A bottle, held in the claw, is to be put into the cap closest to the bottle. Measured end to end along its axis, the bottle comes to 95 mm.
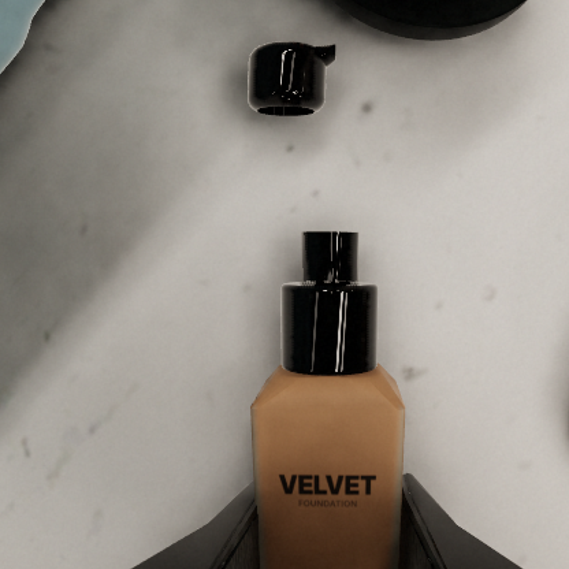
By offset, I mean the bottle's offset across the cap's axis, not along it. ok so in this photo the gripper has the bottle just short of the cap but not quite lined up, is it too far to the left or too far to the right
too far to the right
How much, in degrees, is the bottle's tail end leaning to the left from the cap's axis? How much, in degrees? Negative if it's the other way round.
-1.2
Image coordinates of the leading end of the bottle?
(330, 231)
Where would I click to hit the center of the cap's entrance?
(285, 110)
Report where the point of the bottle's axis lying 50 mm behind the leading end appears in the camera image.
(330, 476)
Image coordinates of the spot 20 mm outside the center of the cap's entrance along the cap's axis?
(283, 212)
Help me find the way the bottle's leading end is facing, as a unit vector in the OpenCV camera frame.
[0.00, -0.98, -0.19]
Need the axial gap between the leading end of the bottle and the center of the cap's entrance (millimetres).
23.6 mm
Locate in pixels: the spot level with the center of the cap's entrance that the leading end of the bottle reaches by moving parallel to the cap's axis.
(333, 113)
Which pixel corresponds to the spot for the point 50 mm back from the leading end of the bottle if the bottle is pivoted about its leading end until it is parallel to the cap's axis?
(324, 474)
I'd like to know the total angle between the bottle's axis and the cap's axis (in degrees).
2.0°
